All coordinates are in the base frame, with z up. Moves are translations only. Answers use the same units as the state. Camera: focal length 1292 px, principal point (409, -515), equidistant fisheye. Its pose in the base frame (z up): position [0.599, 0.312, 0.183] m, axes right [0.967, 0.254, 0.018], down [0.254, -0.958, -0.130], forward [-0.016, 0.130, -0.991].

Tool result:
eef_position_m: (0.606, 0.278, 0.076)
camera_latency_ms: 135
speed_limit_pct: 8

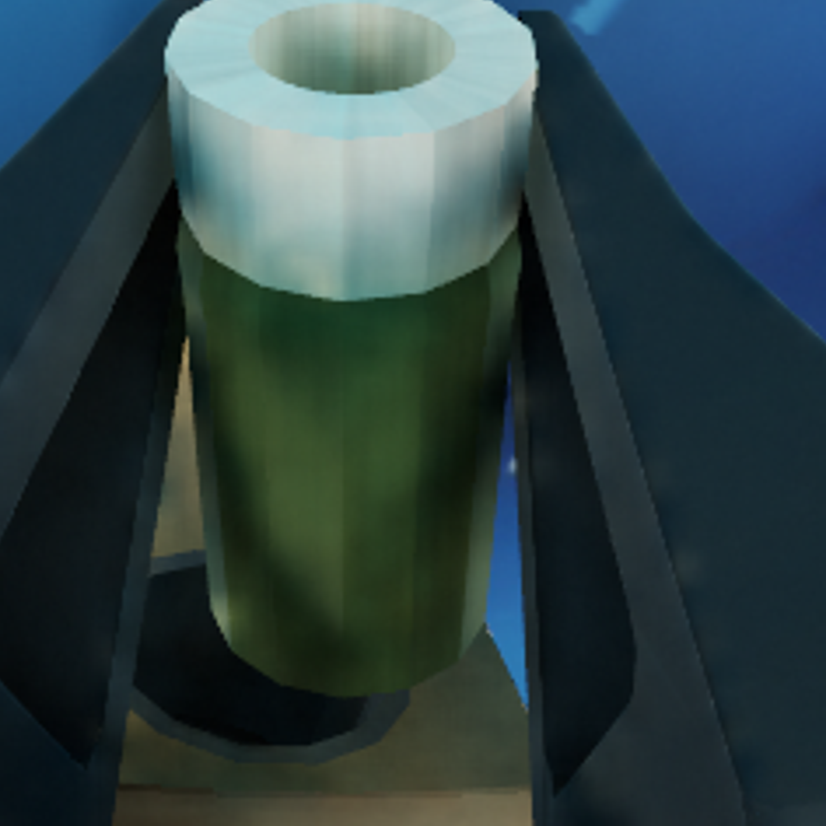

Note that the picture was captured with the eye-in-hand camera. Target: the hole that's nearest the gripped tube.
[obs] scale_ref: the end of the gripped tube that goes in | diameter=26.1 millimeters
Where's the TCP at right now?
(0.606, 0.278, 0.076)
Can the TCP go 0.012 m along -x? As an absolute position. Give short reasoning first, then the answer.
Now at (0.606, 0.278, 0.076)
Move by (-0.012, 0.000, 0.000)
x: 0.606 - 0.012 = 0.594
y: 0.278 + 0.000 = 0.278
z: 0.076 + 0.000 = 0.076
=> (0.594, 0.278, 0.076)
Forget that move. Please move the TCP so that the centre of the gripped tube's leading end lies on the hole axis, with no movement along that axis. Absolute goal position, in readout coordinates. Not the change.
(0.599, 0.278, 0.076)
